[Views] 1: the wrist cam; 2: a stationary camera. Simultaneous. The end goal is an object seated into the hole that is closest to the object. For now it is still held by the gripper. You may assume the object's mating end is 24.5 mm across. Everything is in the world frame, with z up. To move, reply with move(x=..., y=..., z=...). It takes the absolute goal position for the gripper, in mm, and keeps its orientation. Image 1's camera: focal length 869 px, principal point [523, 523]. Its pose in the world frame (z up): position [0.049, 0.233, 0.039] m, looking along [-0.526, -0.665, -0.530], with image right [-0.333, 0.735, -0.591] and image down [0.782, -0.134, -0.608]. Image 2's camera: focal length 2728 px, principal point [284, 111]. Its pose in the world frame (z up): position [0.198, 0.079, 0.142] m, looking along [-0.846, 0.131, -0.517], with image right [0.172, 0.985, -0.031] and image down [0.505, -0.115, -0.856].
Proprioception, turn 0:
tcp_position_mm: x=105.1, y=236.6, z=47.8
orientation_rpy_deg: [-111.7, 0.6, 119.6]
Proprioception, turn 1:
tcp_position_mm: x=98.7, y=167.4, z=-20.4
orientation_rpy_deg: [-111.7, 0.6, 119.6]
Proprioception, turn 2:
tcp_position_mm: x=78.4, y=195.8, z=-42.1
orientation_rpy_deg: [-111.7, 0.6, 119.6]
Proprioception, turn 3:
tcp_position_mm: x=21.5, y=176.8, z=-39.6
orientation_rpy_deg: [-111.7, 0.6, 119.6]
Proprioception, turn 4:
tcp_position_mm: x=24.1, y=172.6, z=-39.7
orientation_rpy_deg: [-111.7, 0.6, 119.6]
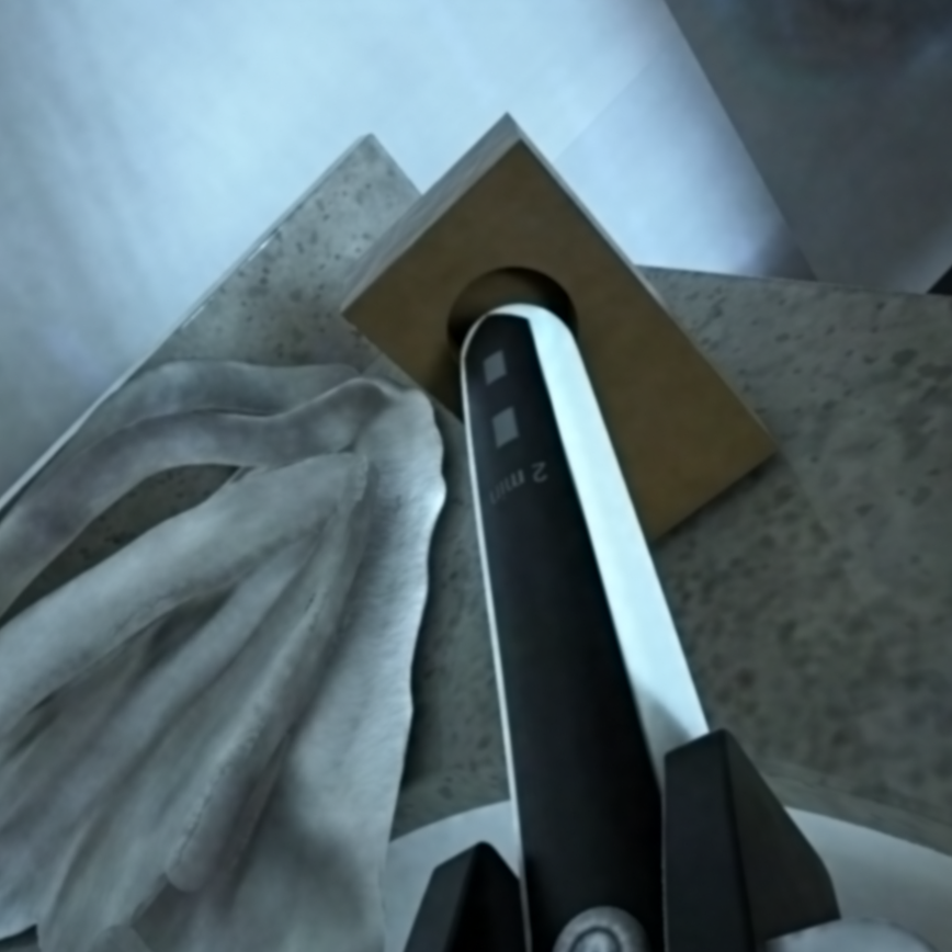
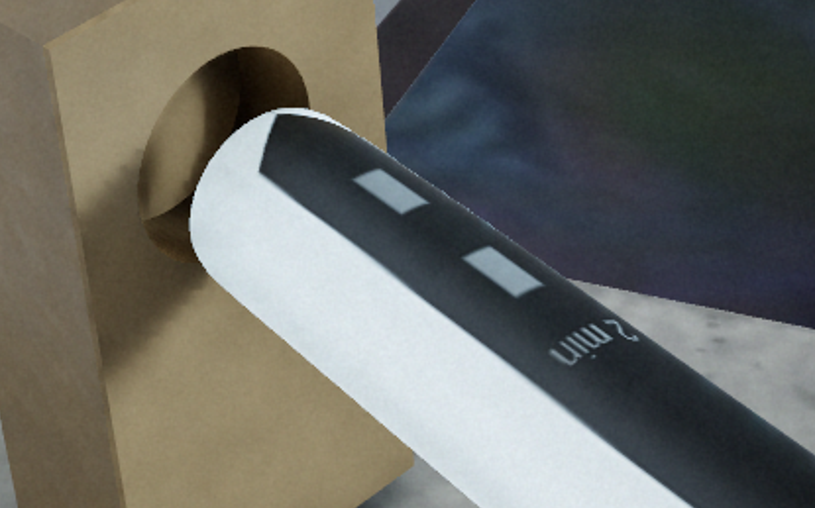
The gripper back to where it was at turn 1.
move(x=98.7, y=167.4, z=-20.4)
